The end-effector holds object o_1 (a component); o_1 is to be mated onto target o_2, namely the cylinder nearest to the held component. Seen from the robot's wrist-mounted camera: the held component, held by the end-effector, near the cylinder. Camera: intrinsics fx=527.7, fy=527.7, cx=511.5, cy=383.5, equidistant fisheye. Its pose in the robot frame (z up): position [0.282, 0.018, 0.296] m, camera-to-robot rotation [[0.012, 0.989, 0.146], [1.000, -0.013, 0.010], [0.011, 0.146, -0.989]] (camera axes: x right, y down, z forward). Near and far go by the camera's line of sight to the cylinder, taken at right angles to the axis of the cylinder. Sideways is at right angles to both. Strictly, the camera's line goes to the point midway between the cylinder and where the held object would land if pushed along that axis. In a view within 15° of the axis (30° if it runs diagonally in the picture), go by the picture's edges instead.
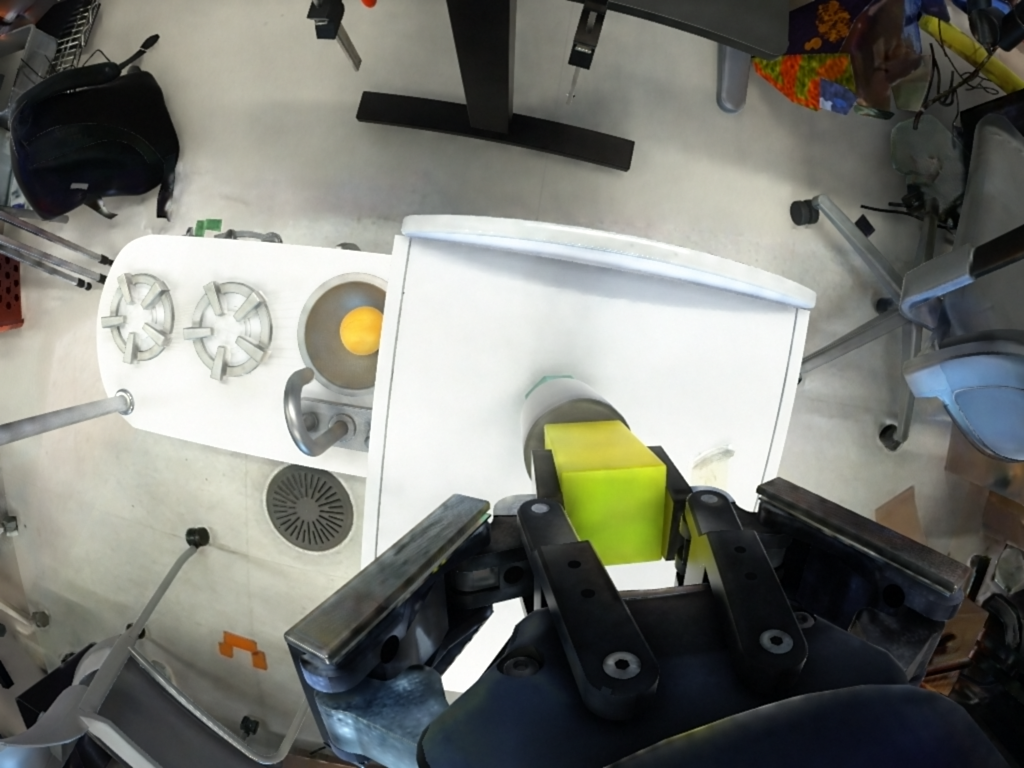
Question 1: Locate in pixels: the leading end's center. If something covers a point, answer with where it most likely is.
(583, 459)
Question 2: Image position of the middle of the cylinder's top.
(580, 454)
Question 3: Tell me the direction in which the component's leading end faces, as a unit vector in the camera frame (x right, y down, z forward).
[-0.02, -0.14, 0.99]
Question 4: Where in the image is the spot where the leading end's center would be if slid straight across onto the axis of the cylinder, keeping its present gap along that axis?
(581, 455)
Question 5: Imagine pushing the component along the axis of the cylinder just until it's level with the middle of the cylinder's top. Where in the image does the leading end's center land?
(583, 459)
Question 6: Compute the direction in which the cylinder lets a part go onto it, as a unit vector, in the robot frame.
[0.00, 0.00, -1.00]
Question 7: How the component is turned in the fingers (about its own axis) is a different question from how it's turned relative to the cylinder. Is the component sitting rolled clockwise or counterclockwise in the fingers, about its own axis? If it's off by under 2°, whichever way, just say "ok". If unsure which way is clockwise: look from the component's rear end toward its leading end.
ok
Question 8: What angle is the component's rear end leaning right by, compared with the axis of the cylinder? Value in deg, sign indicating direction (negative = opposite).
0
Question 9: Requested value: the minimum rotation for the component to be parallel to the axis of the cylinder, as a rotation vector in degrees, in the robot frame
[0, 0, 0]
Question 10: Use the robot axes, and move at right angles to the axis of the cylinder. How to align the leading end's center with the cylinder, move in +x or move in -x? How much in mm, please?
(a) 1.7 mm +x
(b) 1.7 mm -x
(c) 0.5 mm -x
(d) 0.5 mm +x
b
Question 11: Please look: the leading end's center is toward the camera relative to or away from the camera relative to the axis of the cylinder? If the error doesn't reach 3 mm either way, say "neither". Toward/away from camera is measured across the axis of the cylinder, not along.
neither
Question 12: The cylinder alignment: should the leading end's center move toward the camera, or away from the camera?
toward
